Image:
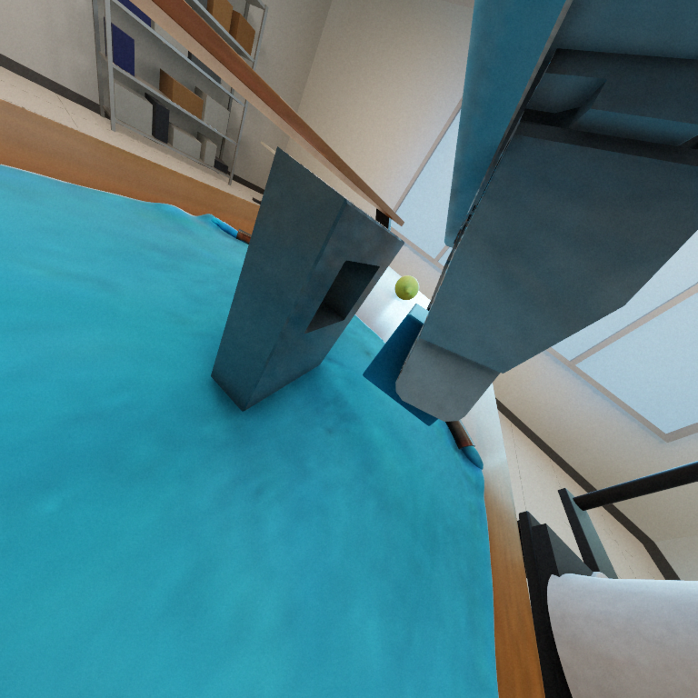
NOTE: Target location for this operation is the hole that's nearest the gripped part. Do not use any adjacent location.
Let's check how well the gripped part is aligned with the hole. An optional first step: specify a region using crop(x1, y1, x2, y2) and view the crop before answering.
crop(280, 230, 450, 400)
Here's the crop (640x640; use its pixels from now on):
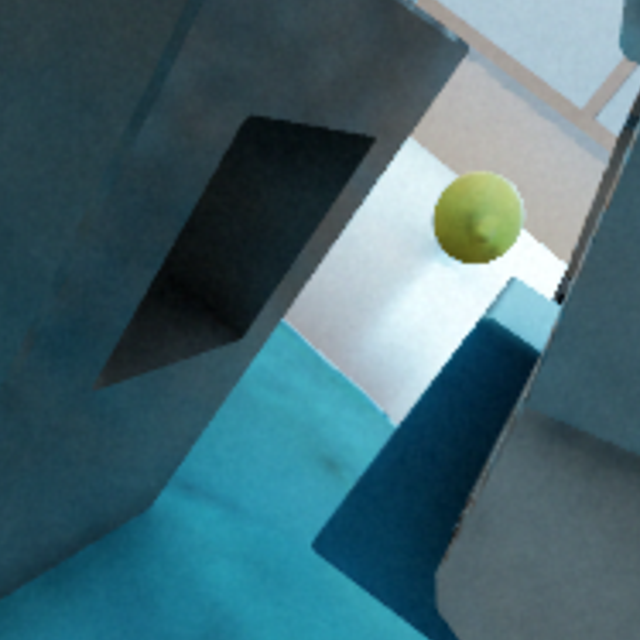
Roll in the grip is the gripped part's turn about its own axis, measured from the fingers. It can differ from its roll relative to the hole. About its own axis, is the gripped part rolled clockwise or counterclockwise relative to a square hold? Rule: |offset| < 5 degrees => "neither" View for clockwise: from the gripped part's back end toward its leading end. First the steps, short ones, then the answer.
Across its leading end, its midline runs from [346, 494] to [500, 289]
Square in the fingers, that would run from [347, 492] to [500, 290]
So it's rolled about 2° clockwise
Final answer: neither
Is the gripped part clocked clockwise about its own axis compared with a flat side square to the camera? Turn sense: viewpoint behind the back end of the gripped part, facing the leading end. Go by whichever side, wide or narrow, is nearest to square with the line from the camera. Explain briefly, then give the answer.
Across its leading end, its midline runs from [346, 494] to [500, 289]
Square to the camera, that would run from [339, 504] to [500, 289]
So it's rolled about 18° counterclockwise
Final answer: no
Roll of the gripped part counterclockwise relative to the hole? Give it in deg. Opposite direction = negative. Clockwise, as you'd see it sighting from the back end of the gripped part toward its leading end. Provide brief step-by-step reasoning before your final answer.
Across its leading end, its midline runs from [346, 494] to [500, 289]
Matched to the hole, that would run from [347, 492] to [500, 290]
So it's rolled about 2° clockwise
Final answer: -2
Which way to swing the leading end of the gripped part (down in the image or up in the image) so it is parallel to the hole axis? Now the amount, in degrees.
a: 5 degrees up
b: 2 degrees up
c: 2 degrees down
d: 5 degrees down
a
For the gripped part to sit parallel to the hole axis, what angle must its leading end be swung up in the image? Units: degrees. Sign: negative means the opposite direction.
5
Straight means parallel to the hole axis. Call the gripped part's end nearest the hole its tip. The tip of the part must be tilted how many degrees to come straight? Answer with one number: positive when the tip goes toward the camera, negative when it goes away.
-3°
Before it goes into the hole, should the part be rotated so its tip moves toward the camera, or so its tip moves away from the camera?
It should be rotated so its tip moves away from the camera.
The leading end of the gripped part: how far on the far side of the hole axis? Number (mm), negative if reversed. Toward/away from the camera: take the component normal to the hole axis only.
2.3
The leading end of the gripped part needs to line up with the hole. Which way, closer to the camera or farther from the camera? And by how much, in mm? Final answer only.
2.3 mm closer
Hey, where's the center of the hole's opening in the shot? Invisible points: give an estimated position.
[244, 256]
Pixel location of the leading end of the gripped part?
[417, 400]
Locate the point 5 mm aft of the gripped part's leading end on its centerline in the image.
[457, 429]
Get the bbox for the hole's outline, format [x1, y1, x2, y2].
[88, 113, 378, 393]
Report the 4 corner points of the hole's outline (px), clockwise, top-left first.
[247, 113], [378, 137], [241, 339], [88, 393]
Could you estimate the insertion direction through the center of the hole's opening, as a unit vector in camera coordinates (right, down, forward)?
[-0.72, -0.67, 0.16]
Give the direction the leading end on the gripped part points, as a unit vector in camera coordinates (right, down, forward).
[-0.79, -0.60, 0.12]
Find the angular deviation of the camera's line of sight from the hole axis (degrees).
71
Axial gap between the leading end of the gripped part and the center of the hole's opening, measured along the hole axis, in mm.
23.3 mm
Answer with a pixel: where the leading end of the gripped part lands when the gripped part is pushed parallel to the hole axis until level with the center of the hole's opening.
[253, 256]
